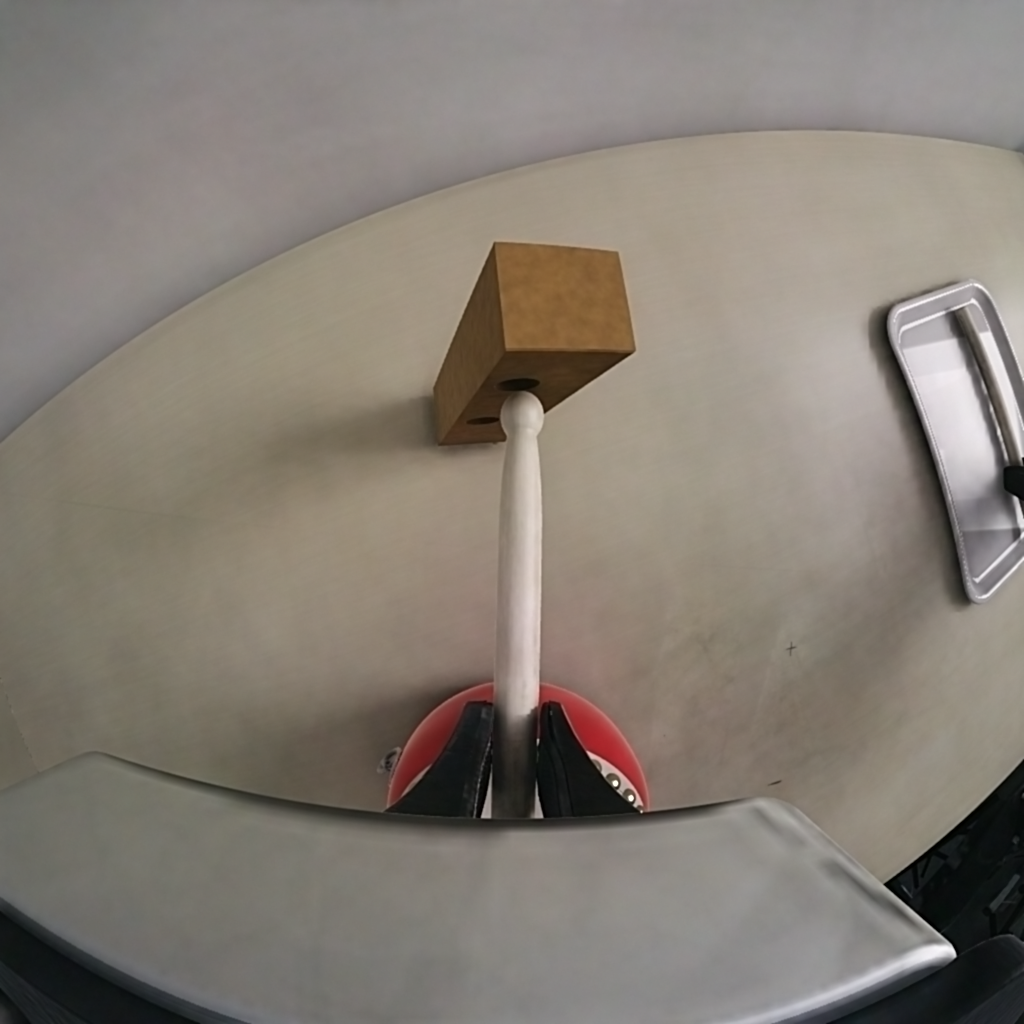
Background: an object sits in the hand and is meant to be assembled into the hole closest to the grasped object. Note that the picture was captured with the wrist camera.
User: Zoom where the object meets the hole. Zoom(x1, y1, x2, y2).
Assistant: zoom(430, 350, 610, 530)
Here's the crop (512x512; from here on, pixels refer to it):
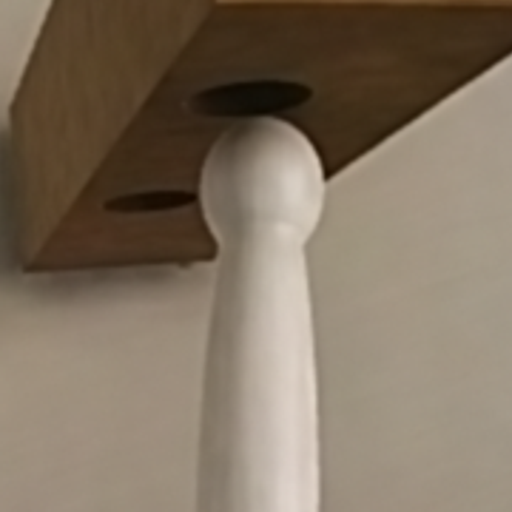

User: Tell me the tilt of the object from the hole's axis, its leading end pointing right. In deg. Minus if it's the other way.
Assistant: 6

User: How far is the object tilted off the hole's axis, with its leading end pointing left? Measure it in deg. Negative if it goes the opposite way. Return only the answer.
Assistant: -6

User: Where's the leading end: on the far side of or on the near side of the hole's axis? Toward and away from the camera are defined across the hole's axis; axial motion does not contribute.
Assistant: far side

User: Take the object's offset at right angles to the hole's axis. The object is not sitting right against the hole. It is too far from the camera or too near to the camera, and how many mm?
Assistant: Too far from the camera, by 5.1 mm.

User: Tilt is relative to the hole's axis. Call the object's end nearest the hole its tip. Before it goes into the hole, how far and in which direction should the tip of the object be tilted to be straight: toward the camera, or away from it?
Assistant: 14° toward the camera

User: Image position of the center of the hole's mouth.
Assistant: (247, 99)

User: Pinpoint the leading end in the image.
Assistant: (263, 122)

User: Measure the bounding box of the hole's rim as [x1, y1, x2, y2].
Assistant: [183, 81, 312, 116]

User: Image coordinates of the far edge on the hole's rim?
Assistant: (249, 115)

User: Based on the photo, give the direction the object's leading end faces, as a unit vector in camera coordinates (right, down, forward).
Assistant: [0.03, -0.97, 0.24]

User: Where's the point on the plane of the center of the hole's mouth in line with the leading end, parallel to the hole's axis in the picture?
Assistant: (261, 108)

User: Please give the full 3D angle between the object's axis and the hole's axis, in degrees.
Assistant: 15°
